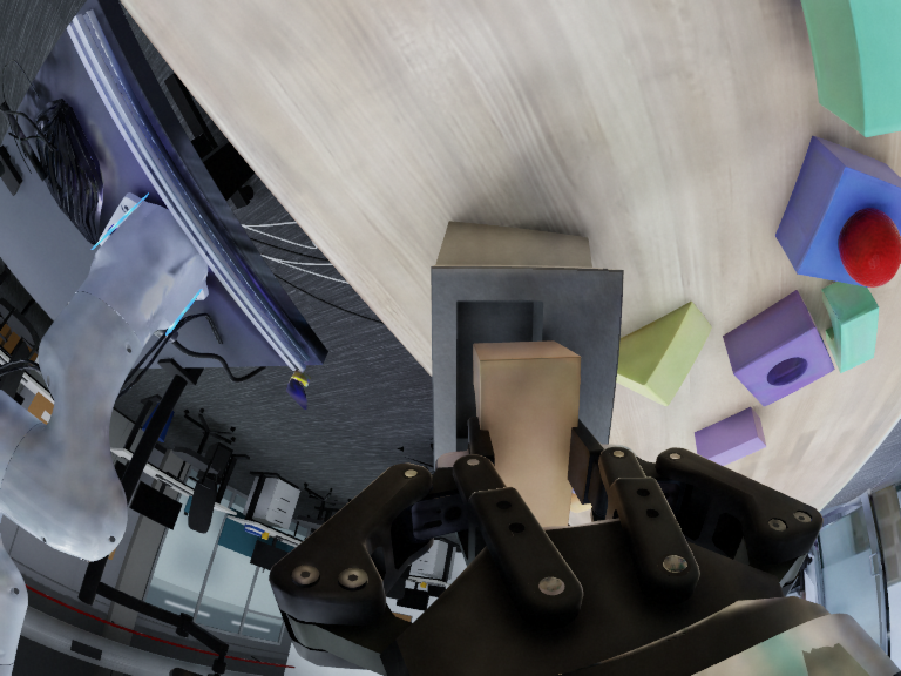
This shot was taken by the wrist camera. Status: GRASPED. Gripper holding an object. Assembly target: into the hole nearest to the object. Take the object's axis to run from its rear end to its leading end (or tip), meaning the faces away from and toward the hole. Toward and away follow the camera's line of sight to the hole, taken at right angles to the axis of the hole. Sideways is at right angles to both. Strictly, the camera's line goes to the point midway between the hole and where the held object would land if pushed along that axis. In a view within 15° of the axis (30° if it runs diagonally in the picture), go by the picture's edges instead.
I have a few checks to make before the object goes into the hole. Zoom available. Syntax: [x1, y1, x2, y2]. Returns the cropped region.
[340, 230, 670, 560]
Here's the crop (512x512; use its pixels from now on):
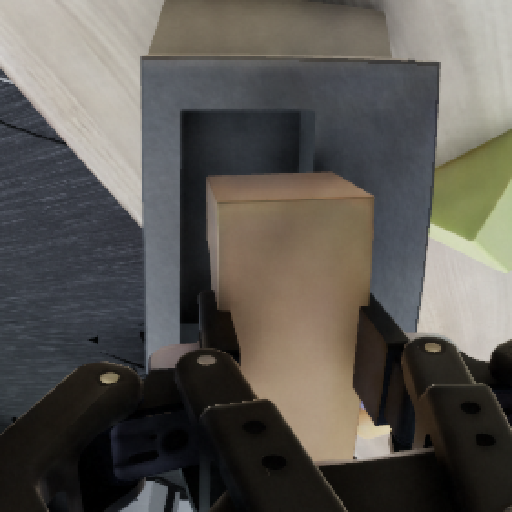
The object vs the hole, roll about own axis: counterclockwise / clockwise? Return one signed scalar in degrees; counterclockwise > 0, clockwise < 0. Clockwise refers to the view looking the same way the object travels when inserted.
1
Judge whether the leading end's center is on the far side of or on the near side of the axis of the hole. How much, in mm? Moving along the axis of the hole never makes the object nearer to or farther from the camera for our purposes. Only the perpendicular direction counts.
18.1 mm to the far side
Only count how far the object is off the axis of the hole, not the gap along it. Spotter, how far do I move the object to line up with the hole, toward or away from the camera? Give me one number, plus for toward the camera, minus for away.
+18.1 mm
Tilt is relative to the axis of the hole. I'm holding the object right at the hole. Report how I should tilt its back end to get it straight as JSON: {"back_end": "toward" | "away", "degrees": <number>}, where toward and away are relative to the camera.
{"back_end": "away", "degrees": 2}
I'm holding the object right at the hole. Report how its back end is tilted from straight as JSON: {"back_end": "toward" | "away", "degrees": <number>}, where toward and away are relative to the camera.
{"back_end": "toward", "degrees": 2}
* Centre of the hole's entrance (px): [245, 239]
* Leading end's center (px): [268, 296]
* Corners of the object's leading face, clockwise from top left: [205, 174], [332, 171], [321, 399], [207, 406]
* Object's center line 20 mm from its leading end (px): [280, 321]
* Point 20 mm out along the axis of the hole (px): [253, 261]
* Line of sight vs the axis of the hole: 19°
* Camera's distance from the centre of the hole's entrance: 18.9 cm
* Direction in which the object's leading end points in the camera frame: [-0.01, -0.15, 0.99]
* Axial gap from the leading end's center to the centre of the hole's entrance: 4.5 mm
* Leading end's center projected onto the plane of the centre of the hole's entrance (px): [266, 290]
